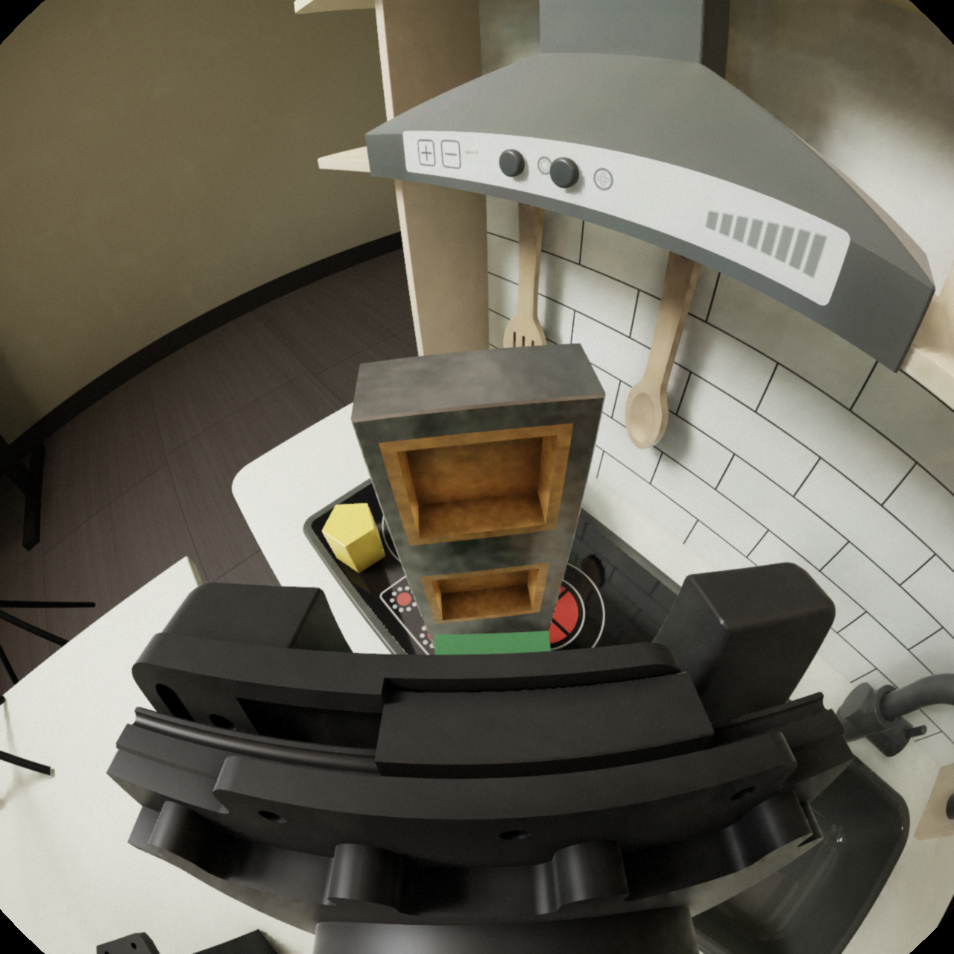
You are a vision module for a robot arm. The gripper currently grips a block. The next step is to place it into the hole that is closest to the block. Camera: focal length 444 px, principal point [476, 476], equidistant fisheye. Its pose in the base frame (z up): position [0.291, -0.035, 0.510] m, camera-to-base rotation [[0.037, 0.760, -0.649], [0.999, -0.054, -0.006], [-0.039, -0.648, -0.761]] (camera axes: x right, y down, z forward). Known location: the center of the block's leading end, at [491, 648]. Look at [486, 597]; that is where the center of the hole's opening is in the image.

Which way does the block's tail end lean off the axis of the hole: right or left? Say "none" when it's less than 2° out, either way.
Left

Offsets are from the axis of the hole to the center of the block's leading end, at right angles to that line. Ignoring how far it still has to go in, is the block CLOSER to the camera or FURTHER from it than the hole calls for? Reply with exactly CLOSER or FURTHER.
CLOSER

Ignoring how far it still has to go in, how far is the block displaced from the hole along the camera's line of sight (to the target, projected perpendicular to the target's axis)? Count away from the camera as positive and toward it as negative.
-3 mm

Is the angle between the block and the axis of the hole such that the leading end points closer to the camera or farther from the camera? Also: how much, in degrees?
Closer, 2°

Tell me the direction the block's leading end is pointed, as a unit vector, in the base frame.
[-1.00, 0.02, 0.04]

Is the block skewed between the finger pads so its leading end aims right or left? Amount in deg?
Can't tell exactly from this view: probably between 7° left and 34° right. I'd look again from closer, or from another side.

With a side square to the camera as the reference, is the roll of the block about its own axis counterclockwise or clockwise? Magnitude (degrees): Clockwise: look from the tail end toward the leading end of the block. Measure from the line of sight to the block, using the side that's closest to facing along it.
Clockwise, 1°

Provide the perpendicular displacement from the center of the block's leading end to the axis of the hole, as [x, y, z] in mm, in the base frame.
[0.0, 0.6, -3.4]

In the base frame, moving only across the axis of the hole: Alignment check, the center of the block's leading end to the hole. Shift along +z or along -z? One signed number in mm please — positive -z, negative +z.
3

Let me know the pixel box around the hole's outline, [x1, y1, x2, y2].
[431, 568, 538, 620]

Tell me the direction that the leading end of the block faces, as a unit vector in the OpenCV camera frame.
[-0.02, -0.79, 0.61]

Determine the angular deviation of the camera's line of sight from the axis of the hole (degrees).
65°

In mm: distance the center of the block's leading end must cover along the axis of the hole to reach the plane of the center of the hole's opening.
23 mm

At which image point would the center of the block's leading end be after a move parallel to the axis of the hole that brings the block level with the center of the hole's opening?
[484, 593]
